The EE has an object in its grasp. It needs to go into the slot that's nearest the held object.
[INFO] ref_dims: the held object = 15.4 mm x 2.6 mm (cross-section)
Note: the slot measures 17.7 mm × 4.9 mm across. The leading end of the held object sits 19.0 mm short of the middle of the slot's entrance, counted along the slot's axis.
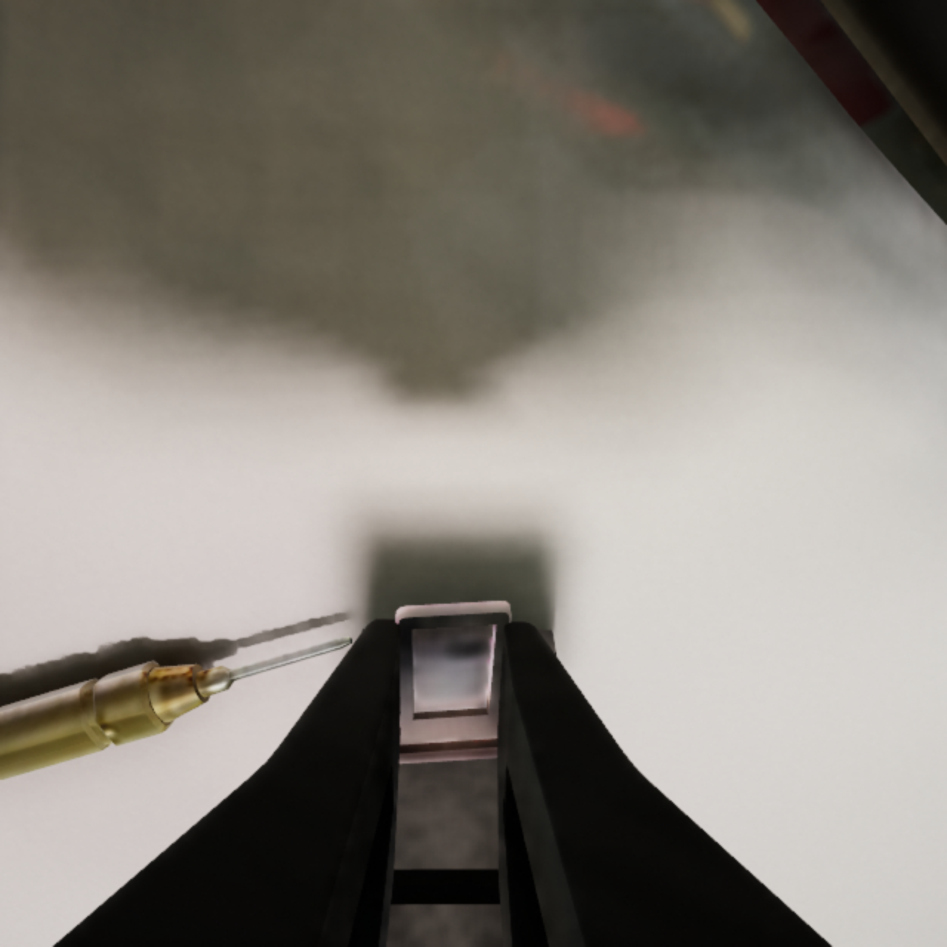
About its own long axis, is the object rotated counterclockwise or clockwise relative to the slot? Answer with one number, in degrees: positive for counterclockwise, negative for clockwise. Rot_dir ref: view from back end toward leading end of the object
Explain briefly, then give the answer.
Across its leading end, its midline runs from x=379, y=758 to x=517, y=748
Matched to the slot, that would run from x=379, y=756 to x=518, y=750
So it's rolled about 2° counterclockwise
Final answer: +2
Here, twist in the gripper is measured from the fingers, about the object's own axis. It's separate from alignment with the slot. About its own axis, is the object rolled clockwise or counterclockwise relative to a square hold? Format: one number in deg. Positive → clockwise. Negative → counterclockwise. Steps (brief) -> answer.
Across its leading end, its midline runs from x=379, y=758 to x=517, y=748
Square in the fingers, that would run from x=379, y=754 to x=518, y=752
So it's rolled about 4° counterclockwise
Final answer: -4
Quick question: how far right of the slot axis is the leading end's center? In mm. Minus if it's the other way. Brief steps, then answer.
Leading end at x=448, y=753, slot at x=463, y=886
Gap along the axis ≈ 19.0 mm
Pushed straight in, it lands at x=444, y=866
Its miss has a component of 20.1 px left
Scale that way ≈ 8.41 px/mm
Offset = 20.1 / 8.41 = 2.4 mm
Final answer: -2.4
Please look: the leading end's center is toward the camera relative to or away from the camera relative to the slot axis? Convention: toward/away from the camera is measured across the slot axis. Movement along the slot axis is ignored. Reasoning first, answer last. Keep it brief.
Leading end at x=448, y=753, slot at x=463, y=886
Gap along the axis ≈ 19.0 mm
Pushed straight in, it lands at x=444, y=866
Its miss has a component of 18.9 px away from the camera
Scale that way ≈ 7.03 px/mm
Offset = 18.9 / 7.03 = 2.7 mm
Final answer: away
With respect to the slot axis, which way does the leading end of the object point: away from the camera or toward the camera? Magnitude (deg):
away, 2 degrees
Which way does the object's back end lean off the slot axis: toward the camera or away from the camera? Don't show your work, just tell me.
toward
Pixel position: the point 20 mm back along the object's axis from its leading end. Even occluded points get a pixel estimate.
x=442, y=616
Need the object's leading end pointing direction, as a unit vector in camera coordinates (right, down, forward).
[0.02, 0.83, 0.55]
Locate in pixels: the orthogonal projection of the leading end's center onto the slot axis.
x=469, y=772
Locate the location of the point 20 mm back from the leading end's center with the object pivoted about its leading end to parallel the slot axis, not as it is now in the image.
x=454, y=612
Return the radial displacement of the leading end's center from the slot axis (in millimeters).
3.6 mm
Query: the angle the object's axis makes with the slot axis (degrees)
4 degrees
